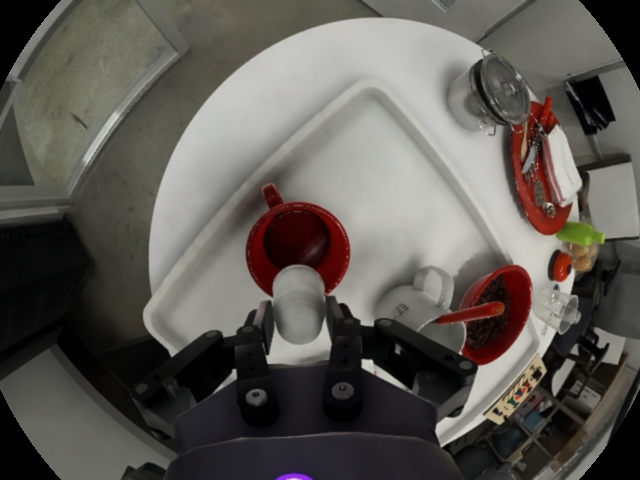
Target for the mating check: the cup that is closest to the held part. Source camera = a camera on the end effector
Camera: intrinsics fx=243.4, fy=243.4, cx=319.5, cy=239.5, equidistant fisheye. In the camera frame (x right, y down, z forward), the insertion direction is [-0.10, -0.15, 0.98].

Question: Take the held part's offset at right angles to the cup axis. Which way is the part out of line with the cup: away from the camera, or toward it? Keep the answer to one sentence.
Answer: It is out of line away from the camera.

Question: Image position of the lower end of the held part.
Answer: [298, 289]

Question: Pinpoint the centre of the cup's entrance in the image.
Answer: [298, 255]

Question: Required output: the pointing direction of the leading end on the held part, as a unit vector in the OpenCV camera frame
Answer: [-0.09, -0.15, 0.98]

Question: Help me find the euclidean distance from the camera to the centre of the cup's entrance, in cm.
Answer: 20.9 cm

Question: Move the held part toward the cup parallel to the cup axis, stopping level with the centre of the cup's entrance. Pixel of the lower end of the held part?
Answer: [298, 288]

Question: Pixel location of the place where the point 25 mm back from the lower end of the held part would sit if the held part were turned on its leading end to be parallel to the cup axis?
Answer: [298, 299]

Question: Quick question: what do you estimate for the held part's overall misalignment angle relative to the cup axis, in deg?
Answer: 0
